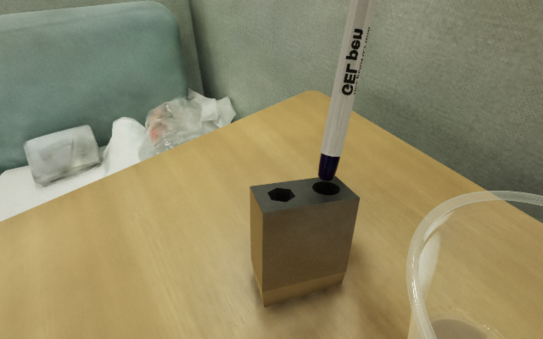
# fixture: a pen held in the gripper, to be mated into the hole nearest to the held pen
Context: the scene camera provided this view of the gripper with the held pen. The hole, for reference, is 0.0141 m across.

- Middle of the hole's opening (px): (326, 188)
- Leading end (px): (325, 180)
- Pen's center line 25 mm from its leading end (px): (335, 133)
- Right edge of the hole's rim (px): (340, 189)
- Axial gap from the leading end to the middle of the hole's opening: 2 mm
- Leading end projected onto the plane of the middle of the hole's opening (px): (324, 184)

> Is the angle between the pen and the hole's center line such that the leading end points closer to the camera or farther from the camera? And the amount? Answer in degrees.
7 deg closer

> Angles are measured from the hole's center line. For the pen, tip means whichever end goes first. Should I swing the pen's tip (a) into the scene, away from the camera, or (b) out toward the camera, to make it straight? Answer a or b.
a

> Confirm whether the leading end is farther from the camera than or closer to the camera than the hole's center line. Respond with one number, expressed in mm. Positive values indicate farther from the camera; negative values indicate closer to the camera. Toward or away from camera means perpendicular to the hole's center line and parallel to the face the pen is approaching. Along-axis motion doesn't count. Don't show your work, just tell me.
4

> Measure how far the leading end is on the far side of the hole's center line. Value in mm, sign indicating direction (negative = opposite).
4

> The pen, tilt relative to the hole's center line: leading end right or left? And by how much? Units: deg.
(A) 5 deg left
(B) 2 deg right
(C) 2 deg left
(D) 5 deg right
A
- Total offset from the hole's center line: 4 mm
